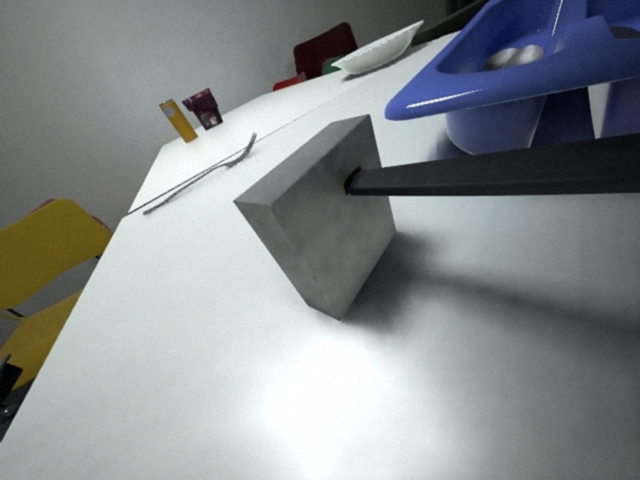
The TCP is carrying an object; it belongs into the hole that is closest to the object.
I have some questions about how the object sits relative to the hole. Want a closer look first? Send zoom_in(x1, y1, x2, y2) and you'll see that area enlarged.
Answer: zoom_in(280, 80, 460, 260)
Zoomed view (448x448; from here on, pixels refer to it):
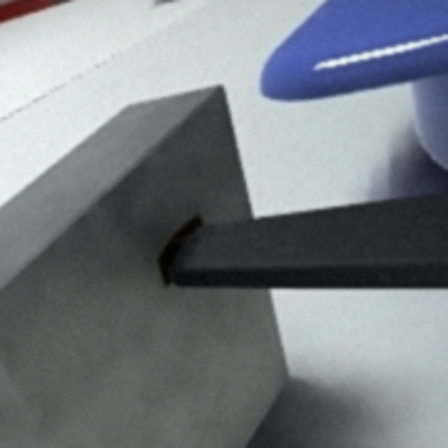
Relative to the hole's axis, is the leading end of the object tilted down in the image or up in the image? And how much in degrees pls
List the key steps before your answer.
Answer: Leading end at (182, 255)
20 mm back along its center line: (329, 244)
If it were straight, that would be at (331, 256)
The difference has a component of 11.7 px up in the image
At about 9.35 px/mm, that's 11.7 / 9.35 = 1.3 mm
Its tail end leans asin(1.3 / 20) = 4° that way, so its leading end points down in the image
So: 4° down
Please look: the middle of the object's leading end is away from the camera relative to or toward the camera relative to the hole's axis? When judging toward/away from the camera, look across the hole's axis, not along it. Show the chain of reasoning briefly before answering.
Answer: Leading end at (182, 255), hole at (182, 248)
Gap along the axis ≈ 1.4 mm
Pushed straight in, it lands at (173, 255)
Its miss has a component of 8.5 px toward the camera
Scale that way ≈ 4.19 px/mm
Offset = 8.5 / 4.19 = 2.0 mm
So: Toward
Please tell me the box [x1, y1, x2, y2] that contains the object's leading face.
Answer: [162, 227, 201, 286]
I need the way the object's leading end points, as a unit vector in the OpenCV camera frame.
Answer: [-0.71, -0.11, 0.69]
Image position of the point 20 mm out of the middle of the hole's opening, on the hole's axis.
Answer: (327, 247)
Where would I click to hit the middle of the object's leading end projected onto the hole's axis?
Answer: (190, 248)
